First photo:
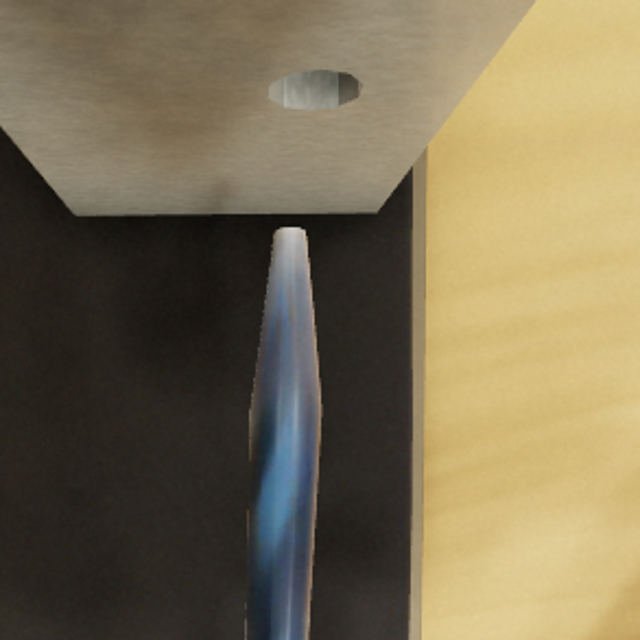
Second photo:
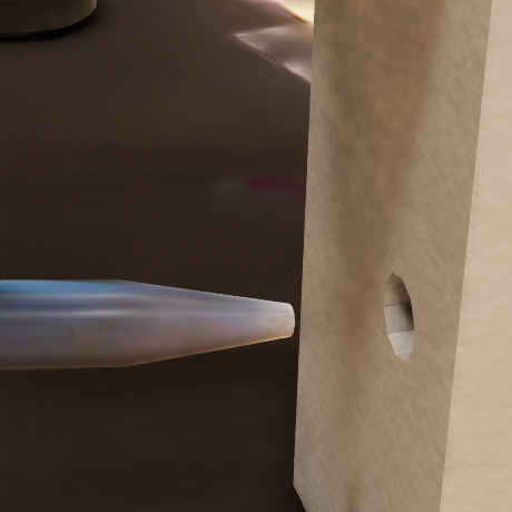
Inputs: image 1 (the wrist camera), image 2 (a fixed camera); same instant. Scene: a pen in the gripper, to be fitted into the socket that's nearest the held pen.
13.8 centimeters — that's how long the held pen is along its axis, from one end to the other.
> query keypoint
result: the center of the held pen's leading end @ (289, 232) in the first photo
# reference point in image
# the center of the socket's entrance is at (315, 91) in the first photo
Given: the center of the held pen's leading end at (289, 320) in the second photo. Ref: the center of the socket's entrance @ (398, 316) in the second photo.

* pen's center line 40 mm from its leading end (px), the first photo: (285, 565)
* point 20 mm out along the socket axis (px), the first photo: (312, 302)
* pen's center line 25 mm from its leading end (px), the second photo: (74, 325)
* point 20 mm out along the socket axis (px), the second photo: (236, 337)
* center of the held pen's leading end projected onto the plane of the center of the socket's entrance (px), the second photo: (390, 307)
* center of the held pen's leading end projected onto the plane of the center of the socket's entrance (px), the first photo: (289, 92)

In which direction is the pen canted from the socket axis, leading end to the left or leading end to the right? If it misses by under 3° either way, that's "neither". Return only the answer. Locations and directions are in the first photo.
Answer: neither

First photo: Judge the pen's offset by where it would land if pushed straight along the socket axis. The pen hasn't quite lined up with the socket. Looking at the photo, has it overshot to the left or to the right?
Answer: It has overshot to the left.

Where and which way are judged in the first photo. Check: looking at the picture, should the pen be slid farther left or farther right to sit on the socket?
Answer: Farther right

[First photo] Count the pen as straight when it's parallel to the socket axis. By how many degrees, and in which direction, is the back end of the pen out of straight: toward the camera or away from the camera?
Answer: 5.6°, toward the camera

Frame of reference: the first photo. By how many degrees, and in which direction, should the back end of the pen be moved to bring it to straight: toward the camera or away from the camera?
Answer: 5.6°, away from the camera

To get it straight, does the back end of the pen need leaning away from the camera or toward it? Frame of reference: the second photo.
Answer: Away from the camera

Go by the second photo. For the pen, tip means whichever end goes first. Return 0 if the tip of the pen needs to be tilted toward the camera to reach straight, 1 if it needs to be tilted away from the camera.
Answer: 0
